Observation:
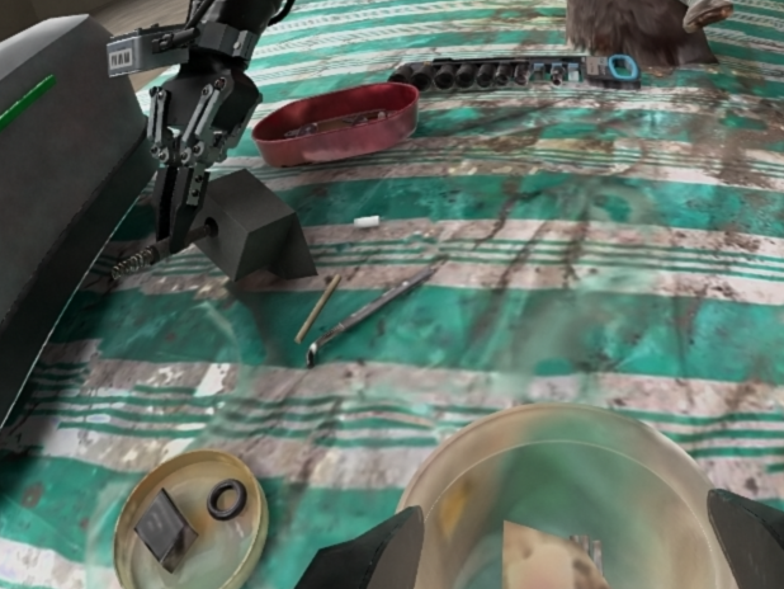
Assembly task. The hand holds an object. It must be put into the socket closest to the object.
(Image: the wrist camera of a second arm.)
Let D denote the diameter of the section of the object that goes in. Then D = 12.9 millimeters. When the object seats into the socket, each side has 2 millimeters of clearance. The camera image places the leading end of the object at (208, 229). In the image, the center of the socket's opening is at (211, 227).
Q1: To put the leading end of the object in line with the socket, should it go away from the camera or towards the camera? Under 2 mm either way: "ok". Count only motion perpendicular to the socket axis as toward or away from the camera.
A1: ok

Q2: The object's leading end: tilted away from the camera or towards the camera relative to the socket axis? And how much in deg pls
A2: Away, 2 deg
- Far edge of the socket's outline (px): (205, 230)
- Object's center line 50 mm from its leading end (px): (155, 253)
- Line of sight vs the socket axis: 55 deg
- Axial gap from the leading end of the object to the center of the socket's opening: 3.3 mm
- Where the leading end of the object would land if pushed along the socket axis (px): (211, 227)
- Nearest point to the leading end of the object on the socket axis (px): (208, 229)
